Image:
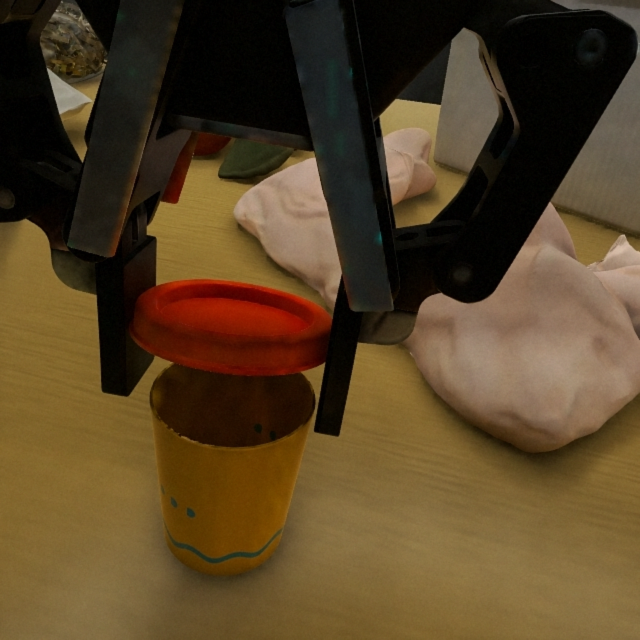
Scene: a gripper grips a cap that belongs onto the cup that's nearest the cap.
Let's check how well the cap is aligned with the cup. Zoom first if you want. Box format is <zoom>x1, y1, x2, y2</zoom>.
<zoom>60, 180, 410, 530</zoom>
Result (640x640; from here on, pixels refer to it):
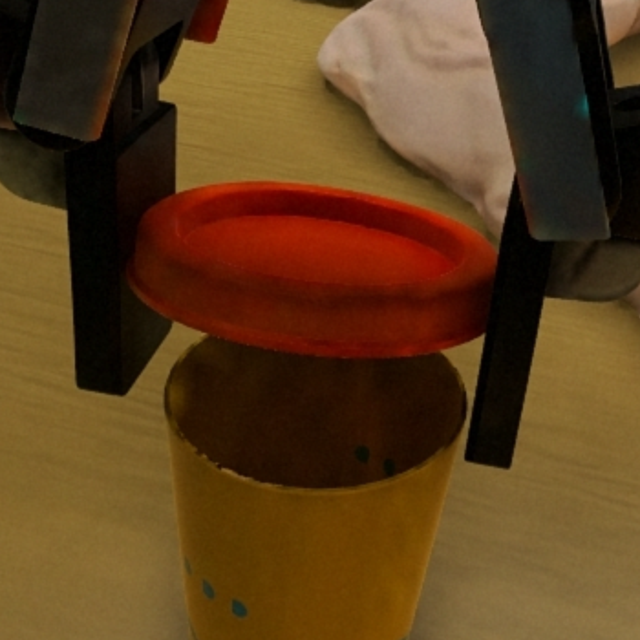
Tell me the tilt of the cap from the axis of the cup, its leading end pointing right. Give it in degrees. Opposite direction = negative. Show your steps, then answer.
Leading end at [318, 283]
10 mm back along its center line: [324, 216]
If it were straight, that would be at [319, 222]
The difference has a component of 4.7 px right
At about 7.29 px/mm, that's 4.7 / 7.29 = 0.6 mm
Its upper end leans asin(0.6 / 10) = 3° that way, so its leading end points left
=> -3
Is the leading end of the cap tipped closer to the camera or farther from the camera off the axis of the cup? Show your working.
Leading end at [318, 283]
10 mm back along its center line: [324, 216]
If it were straight, that would be at [319, 222]
The difference has a component of 7.3 px farther from the camera
At about 3.5 px/mm, that's 7.3 / 3.5 = 2.1 mm
Its upper end leans asin(2.1 / 10) = 12° that way, so its leading end points closer to the camera
=> Closer
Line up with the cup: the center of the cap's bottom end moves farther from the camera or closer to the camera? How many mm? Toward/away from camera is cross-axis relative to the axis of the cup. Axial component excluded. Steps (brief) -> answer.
Leading end at [318, 283], cup at [317, 389]
Gap along the axis ≈ 19.2 mm
Pushed straight on, it lands at [316, 391]
Its miss has a component of 1.6 px closer to the camera
Scale that way ≈ 4.09 px/mm
Offset = 1.6 / 4.09 = 0.4 mm
=> 0.4 mm farther
